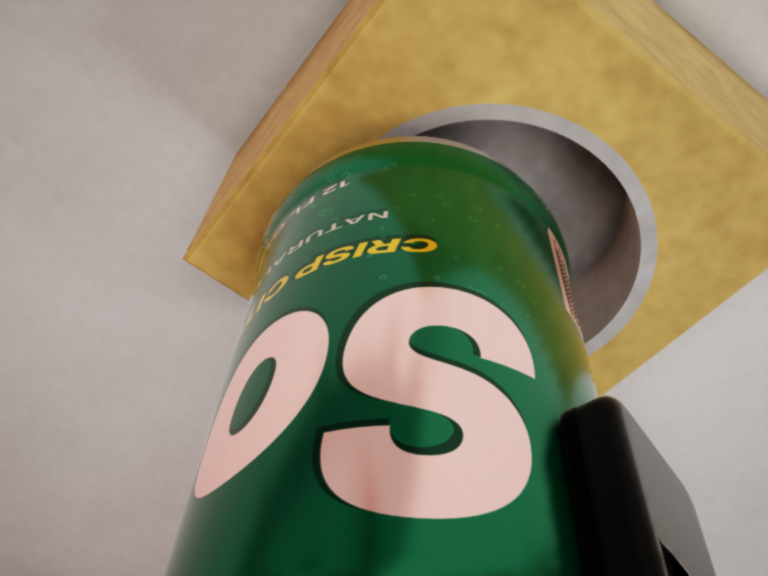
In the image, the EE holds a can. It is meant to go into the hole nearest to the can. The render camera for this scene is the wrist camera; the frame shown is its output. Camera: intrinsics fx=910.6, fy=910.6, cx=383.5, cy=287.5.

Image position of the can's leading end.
(412, 261)

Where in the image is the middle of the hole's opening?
(486, 257)

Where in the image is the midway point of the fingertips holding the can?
(415, 523)

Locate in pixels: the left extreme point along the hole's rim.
(337, 245)

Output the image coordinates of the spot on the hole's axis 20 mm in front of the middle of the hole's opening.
(484, 323)

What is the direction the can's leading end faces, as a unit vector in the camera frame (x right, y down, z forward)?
[0.04, -0.58, 0.81]

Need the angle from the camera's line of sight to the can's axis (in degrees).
34°

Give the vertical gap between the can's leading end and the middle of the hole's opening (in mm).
4 mm

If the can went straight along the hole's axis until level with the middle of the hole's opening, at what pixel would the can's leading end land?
(414, 249)

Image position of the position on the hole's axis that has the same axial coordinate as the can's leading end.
(485, 269)

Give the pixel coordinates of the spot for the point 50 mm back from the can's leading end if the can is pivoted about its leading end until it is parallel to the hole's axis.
(383, 464)

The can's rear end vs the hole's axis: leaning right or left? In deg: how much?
Right, 4°

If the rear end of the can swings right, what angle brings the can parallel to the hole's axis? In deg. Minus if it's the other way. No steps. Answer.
-4

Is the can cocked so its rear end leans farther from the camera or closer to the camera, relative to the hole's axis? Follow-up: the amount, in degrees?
Closer, 1°

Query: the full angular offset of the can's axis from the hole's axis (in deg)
4°
